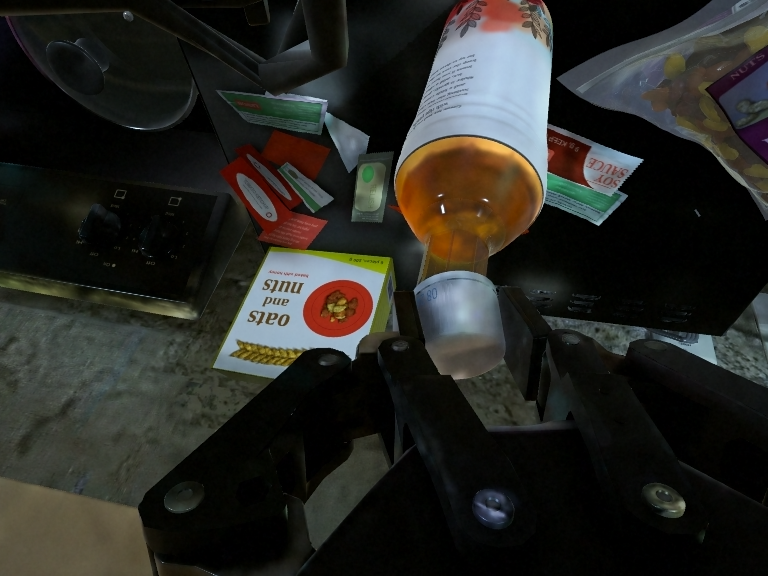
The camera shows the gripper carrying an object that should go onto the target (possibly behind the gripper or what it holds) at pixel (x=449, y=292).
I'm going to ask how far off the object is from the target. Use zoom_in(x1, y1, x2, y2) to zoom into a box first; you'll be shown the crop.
zoom_in(390, 180, 560, 350)
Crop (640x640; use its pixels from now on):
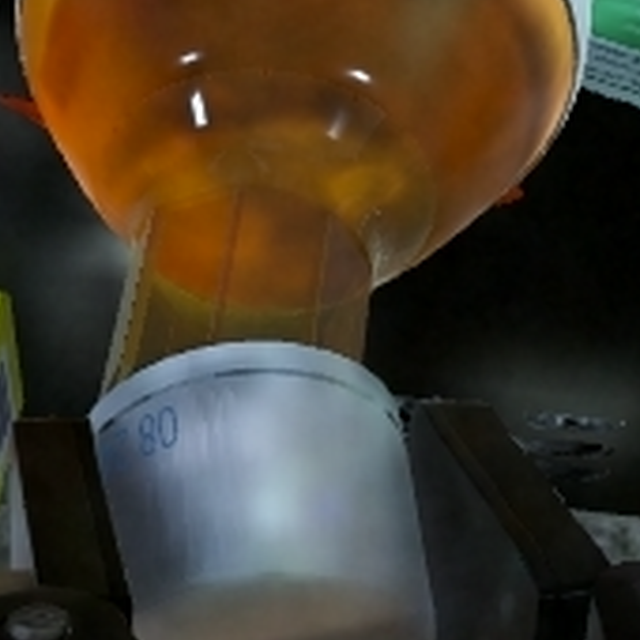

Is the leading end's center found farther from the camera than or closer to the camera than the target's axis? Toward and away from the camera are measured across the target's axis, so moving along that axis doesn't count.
closer

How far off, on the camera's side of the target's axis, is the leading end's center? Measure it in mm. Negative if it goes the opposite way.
6.4

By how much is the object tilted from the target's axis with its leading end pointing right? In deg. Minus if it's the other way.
-12.4

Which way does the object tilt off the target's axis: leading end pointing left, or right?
left

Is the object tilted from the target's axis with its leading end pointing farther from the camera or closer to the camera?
farther

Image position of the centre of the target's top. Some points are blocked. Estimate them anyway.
[222, 422]

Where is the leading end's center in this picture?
[236, 449]

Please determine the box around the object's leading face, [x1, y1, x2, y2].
[73, 342, 400, 542]

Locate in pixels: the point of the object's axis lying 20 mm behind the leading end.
[260, 628]

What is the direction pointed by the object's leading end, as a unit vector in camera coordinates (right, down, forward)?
[-0.02, -0.77, 0.64]

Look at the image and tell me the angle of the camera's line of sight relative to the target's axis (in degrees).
52.3°

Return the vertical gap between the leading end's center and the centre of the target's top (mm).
7.9 mm

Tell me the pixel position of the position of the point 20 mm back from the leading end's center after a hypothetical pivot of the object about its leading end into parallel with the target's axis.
[209, 629]

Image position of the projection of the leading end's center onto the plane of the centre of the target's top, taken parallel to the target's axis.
[245, 384]

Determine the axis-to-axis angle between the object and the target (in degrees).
12.6°
